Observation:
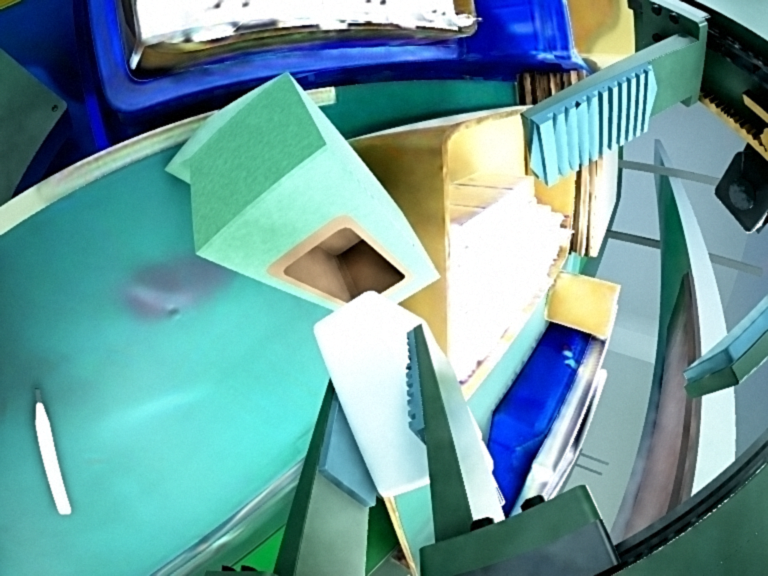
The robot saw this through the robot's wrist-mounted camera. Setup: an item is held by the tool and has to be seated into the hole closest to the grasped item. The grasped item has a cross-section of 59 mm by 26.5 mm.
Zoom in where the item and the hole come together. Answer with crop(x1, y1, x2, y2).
crop(210, 150, 510, 450)
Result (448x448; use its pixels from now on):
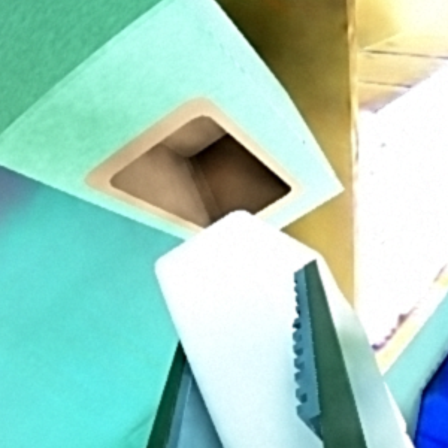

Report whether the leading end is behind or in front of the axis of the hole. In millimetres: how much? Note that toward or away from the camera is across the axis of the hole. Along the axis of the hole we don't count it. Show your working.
Leading end at (247, 254), hole at (213, 186)
Gap along the axis ≈ 21.9 mm
Pushed straight in, it lands at (217, 190)
Its miss has a component of 4.7 px away from the viewer
Scale that way ≈ 1.64 px/mm
Offset = 4.7 / 1.64 = 2.9 mm
Final answer: Behind, 2.9 mm

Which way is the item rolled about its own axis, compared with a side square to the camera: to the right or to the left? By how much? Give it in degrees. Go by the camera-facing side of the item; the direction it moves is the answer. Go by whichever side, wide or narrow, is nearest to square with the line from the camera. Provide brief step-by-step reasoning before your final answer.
Across its leading end, its midline runs from (210, 276) to (285, 231)
Square to the camera, that would run from (205, 273) to (288, 236)
So it's rolled about 19° to the left
Final answer: Left, 19°

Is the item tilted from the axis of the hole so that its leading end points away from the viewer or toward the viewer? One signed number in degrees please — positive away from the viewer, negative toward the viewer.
1
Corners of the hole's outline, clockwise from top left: (103, 182), (203, 111), (294, 190), (220, 235)
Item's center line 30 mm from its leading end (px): (292, 354)
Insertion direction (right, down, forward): [-0.40, -0.82, 0.41]
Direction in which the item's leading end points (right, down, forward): [-0.39, -0.82, 0.42]
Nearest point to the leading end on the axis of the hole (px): (243, 252)
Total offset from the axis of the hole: 2.9 mm
